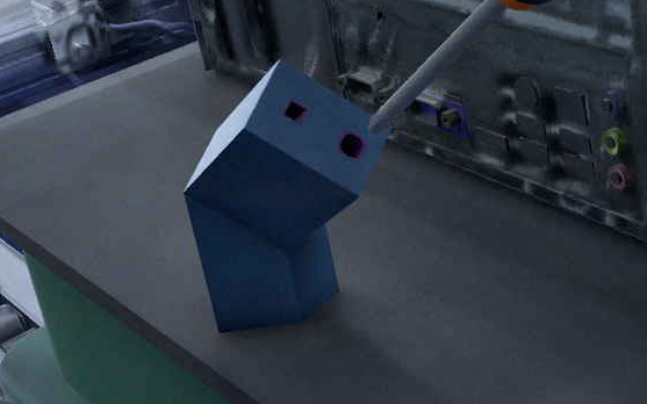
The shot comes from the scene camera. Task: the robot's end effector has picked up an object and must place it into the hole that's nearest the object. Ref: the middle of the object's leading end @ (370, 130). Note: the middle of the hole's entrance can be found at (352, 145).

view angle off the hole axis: 28.2 degrees
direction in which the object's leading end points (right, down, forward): [-0.29, 0.32, 0.90]

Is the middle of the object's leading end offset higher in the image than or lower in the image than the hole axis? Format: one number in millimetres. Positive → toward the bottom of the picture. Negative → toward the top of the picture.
0

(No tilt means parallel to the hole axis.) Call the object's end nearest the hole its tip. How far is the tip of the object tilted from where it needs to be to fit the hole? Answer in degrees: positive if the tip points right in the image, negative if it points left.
+1.6°

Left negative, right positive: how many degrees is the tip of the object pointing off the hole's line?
1.6°
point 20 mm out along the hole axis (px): (383, 119)
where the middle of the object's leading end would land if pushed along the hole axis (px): (354, 144)

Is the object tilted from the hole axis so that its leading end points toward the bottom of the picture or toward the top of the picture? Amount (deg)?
down, 1.9 degrees

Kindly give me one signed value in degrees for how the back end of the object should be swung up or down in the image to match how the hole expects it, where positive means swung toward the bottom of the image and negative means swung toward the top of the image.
+1.9°
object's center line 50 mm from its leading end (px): (453, 46)
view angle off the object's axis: 29.4 degrees
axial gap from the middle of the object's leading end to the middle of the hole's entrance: 11 mm
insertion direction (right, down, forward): [-0.32, 0.28, 0.91]
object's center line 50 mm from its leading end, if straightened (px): (459, 54)
